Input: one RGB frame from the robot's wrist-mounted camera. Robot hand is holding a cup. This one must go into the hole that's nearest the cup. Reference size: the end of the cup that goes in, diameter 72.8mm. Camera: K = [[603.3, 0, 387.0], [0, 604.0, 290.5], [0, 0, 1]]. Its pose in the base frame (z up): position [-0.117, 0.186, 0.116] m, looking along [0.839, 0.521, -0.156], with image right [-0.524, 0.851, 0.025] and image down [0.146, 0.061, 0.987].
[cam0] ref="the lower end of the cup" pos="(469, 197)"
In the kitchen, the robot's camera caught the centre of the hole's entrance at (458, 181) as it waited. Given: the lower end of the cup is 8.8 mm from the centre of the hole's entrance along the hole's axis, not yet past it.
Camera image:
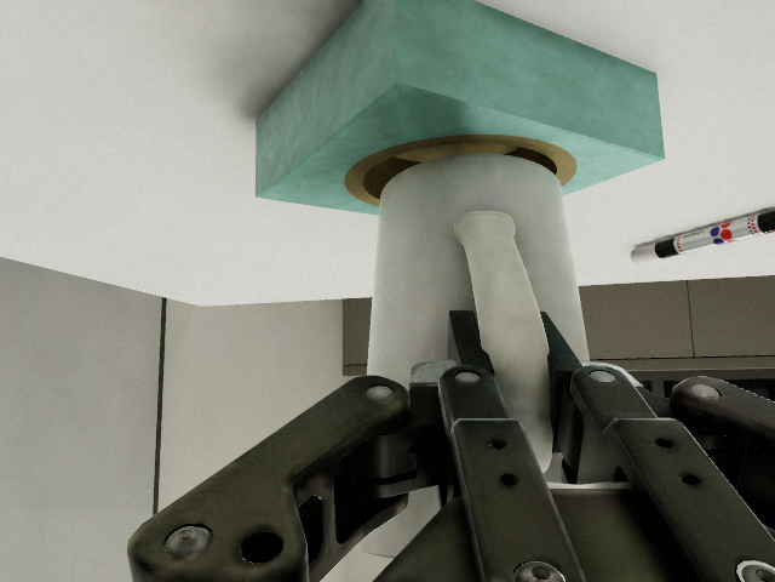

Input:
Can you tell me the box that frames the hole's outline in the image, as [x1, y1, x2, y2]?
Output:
[362, 143, 557, 209]

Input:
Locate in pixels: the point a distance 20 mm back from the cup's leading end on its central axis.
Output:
(471, 245)

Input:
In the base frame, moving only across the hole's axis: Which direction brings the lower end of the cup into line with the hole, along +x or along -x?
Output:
+x

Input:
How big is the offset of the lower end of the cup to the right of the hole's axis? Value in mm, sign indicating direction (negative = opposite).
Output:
4.0

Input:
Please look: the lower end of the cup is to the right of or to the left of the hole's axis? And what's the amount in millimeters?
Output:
4.0 mm right

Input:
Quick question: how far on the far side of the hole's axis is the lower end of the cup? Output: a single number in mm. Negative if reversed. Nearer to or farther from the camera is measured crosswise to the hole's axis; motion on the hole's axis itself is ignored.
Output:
-5.7

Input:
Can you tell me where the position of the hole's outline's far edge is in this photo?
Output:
(460, 208)

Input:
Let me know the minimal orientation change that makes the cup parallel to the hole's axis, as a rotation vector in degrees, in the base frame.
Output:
[-6, 6, 0]

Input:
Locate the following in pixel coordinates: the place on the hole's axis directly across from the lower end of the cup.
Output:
(459, 202)

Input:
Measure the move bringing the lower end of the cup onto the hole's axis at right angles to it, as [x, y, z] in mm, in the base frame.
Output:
[7.0, 0.5, 0.0]

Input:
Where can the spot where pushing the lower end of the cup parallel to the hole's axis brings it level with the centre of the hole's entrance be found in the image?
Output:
(468, 175)

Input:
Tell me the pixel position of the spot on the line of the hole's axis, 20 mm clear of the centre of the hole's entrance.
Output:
(460, 229)

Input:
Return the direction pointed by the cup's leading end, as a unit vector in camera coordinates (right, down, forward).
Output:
[0.00, -0.96, 0.29]

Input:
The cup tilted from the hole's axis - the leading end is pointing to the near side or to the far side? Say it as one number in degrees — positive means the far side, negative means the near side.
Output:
8

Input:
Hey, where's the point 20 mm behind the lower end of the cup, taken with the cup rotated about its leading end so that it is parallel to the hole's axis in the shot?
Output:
(471, 247)

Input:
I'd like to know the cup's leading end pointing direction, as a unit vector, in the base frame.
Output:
[0.10, 0.10, -0.99]
